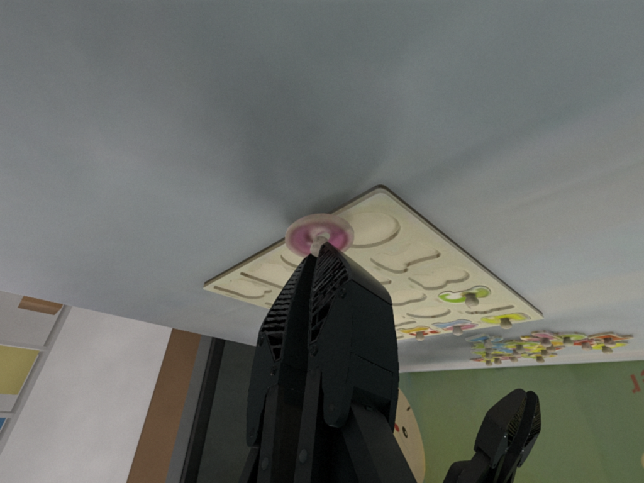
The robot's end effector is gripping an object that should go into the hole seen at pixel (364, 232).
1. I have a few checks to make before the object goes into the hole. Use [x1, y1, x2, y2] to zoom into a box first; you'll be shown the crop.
[180, 110, 460, 390]
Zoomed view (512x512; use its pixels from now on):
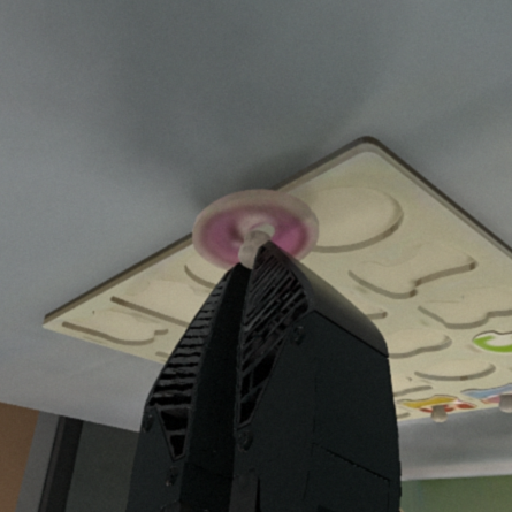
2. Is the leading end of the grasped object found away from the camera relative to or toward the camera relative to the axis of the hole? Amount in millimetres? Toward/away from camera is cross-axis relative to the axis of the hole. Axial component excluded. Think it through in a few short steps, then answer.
Leading end at [253, 231], hole at [338, 223]
Gap along the axis ≈ 7.8 mm
Pushed straight in, it lands at [254, 212]
Its miss has a component of 9.9 px toward the camera
Scale that way ≈ 1.56 px/mm
Offset = 9.9 / 1.56 = 6.3 mm
Final answer: Toward, 6.3 mm
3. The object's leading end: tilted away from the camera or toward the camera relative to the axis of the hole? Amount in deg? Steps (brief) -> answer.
If it were straight, the object would be seen about 59° from end-on
It's seen about 52° from end-on
Its tail end leans 59 - 52 = 7° toward the camera, so its leading end points away from the camera
Final answer: Away, 7 deg
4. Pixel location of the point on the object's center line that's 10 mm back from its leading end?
[251, 255]
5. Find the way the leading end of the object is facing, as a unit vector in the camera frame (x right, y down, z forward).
[0.06, -0.80, 0.60]
